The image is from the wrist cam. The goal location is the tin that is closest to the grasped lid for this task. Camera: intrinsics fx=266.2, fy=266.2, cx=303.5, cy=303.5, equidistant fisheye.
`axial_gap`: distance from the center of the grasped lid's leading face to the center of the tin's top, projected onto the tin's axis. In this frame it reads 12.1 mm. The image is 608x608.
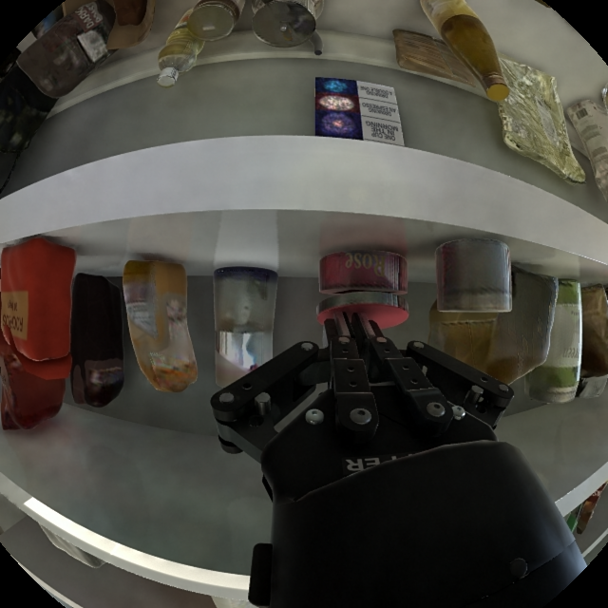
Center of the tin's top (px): [363, 292]
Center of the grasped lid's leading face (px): [362, 308]
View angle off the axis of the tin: 85.2°
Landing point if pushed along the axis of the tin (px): [362, 292]
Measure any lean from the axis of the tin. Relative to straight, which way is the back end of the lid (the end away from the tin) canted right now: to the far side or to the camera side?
Camera side
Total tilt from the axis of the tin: 17.5°
